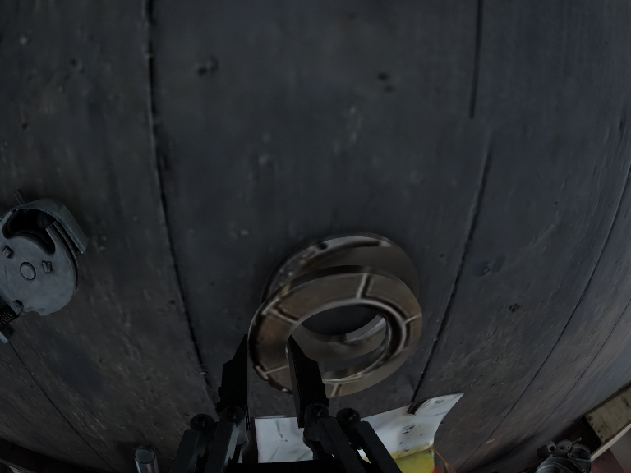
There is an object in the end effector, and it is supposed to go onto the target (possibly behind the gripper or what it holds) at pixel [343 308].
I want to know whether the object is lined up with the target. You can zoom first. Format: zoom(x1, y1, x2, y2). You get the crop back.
zoom(130, 130, 450, 450)
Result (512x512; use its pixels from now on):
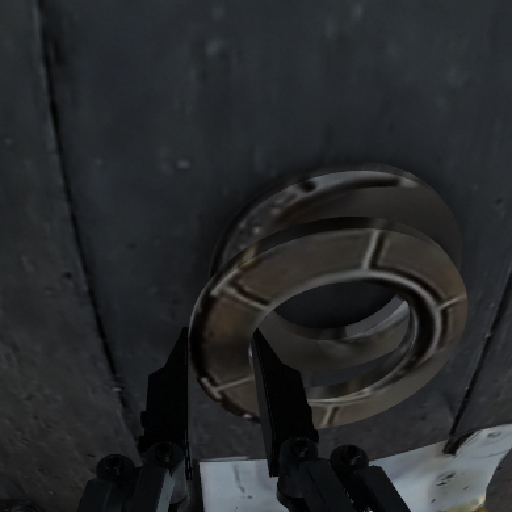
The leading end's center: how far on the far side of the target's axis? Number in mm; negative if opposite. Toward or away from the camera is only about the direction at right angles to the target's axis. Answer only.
3
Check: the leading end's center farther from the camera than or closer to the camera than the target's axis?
Farther
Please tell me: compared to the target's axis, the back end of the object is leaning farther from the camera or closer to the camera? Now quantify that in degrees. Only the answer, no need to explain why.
1° closer
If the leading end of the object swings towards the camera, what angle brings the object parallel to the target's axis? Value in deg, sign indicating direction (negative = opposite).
1
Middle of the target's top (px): (341, 286)
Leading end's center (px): (330, 334)
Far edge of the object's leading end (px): (356, 408)
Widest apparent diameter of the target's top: 261 px
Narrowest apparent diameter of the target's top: 191 px
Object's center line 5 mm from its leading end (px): (333, 343)
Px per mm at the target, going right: 2.5
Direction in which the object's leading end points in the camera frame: [-0.16, -0.46, 0.88]
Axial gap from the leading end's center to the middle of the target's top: 20 mm
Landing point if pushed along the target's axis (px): (319, 299)
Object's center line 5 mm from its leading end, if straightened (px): (333, 343)
